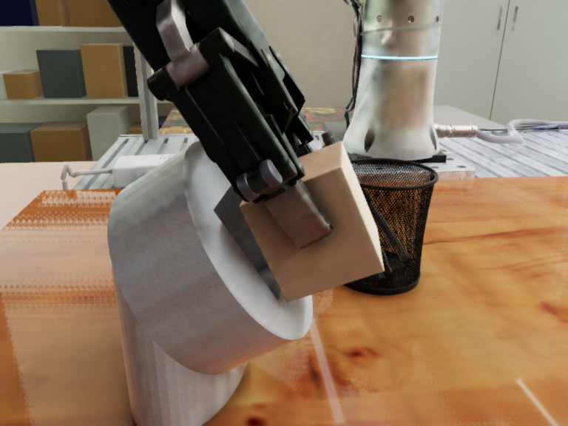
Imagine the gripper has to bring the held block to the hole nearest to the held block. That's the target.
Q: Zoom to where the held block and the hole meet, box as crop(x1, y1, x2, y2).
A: crop(170, 170, 400, 400)
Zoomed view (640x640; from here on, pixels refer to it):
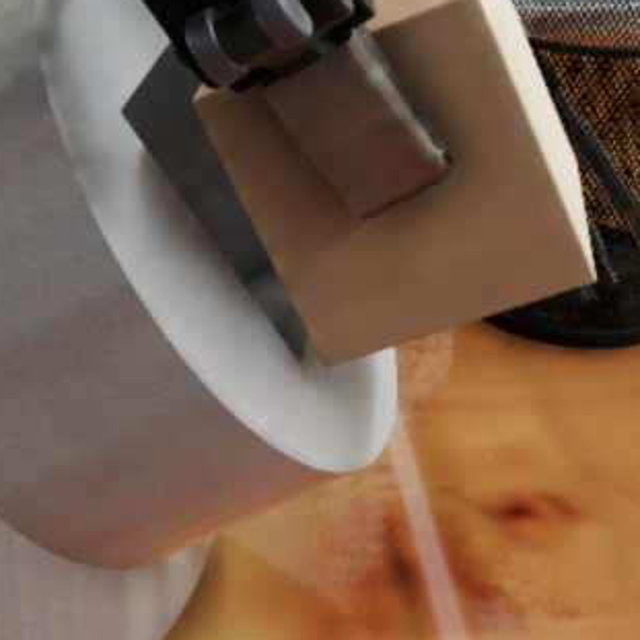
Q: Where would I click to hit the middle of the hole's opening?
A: (239, 181)
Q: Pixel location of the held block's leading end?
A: (279, 180)
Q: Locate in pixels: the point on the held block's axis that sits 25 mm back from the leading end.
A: (385, 141)
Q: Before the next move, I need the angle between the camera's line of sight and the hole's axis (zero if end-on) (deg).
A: 68
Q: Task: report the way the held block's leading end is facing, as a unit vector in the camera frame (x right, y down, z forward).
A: [-0.91, 0.34, 0.25]
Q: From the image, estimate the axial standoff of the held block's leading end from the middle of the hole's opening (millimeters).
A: 9.7
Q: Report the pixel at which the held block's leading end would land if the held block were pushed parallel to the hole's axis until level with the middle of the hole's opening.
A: (243, 199)
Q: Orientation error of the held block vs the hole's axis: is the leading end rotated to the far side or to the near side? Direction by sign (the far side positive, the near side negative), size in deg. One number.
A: -3
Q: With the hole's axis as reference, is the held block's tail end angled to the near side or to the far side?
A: far side
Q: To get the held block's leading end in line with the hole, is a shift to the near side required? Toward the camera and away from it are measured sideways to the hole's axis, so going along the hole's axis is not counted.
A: no
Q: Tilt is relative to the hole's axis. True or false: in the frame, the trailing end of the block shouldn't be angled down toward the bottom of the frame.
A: True
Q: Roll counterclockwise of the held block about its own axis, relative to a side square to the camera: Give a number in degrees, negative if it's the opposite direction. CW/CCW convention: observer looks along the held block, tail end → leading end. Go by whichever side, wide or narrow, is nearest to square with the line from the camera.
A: 20
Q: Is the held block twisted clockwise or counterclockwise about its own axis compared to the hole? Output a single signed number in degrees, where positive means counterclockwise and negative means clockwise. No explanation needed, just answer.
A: 0
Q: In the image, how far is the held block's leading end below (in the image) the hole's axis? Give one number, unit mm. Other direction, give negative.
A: 4.1
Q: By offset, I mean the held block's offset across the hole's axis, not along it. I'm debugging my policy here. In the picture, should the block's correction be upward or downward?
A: Upward
